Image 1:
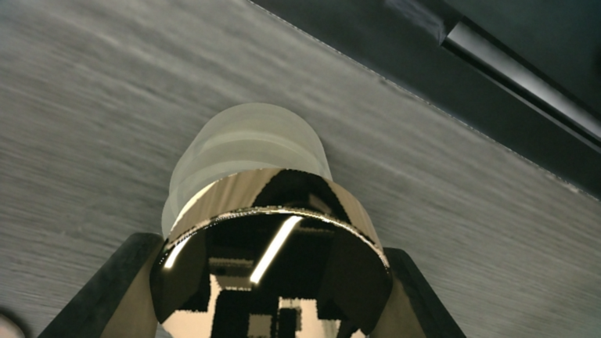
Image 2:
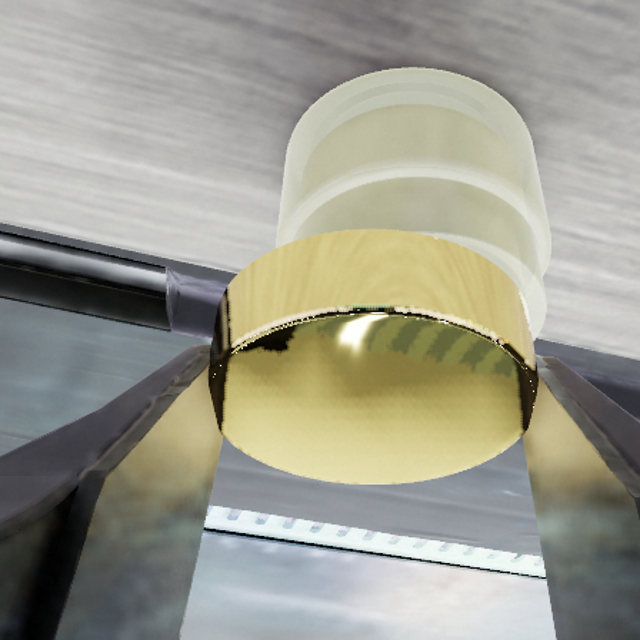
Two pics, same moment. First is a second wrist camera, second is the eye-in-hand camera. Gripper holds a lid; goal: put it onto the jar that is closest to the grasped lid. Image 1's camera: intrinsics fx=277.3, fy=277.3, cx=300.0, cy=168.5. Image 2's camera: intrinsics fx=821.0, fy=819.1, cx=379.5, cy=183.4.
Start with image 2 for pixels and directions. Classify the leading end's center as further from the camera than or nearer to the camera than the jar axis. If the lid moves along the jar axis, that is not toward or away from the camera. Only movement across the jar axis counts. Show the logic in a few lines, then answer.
Image 2: leading end at (372, 332), jar at (415, 319)
Image 1: leading end at (275, 254), jar at (249, 235)
Let g be the gap along the axis, d the offset away from image 2's camera, and s the offset to the right in image 2
s ≈ -7.8 mm
In image 2 it looks 2.1 mm out along the axis: 0.81 g + 0.59 d + 0.02 s = 2.1
In image 1 it looks 4.2 mm out along the axis: 0.68 g - 0.73 d + 0.07 s = 4.2
Solving: g = 4.5 mm, d = -2.3 mm
Answer: nearer

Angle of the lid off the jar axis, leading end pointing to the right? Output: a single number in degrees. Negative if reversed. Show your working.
Leading end at (372, 332)
10 mm back along its center line: (372, 381)
If it were straight, that would be at (372, 381)
The difference has a component of 0.1 px to the left
At about 5.9 px/mm, that's 0.1 / 5.9 = 0.0 mm
Its back end leans asin(0.0 / 10) = 0° that way
Answer: 0
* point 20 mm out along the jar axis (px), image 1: (239, 298)
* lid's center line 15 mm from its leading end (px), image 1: (274, 303)
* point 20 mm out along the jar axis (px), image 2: (419, 417)
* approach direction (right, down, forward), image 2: [0.00, -0.70, 0.71]
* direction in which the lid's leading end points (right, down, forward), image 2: [0.00, -0.70, 0.71]
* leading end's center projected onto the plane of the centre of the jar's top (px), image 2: (372, 312)
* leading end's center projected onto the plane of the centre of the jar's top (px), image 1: (276, 243)
